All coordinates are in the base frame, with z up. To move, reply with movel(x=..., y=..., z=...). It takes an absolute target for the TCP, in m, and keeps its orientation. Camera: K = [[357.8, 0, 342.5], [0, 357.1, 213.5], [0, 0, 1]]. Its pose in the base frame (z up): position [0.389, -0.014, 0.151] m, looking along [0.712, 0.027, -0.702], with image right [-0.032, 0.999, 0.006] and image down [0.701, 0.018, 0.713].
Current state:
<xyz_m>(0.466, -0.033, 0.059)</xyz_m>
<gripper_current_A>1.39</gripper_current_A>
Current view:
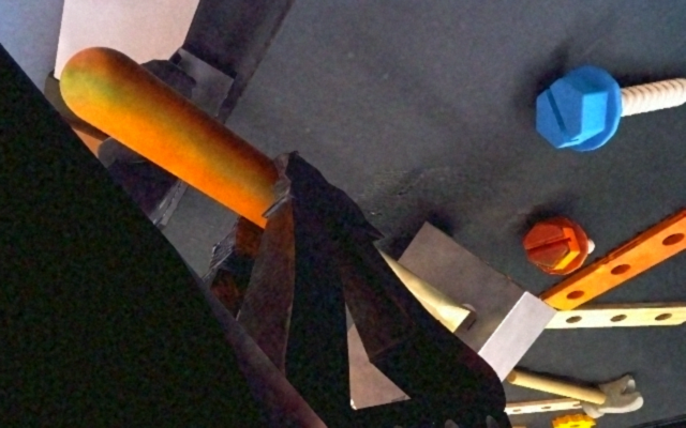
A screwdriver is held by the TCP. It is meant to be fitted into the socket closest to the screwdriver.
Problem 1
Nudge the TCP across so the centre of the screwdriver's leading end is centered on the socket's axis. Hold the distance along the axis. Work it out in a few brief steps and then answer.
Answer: Now at (0.466, -0.033, 0.059)
Move by (0.004, -0.003, -0.006)
x: 0.466 + 0.004 = 0.470
y: -0.033 - 0.003 = -0.036
z: 0.059 - 0.006 = 0.053
Answer: movel(x=0.470, y=-0.036, z=0.053)

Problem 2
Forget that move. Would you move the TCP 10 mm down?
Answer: movel(x=0.466, y=-0.033, z=0.049)

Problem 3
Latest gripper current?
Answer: 1.39 A
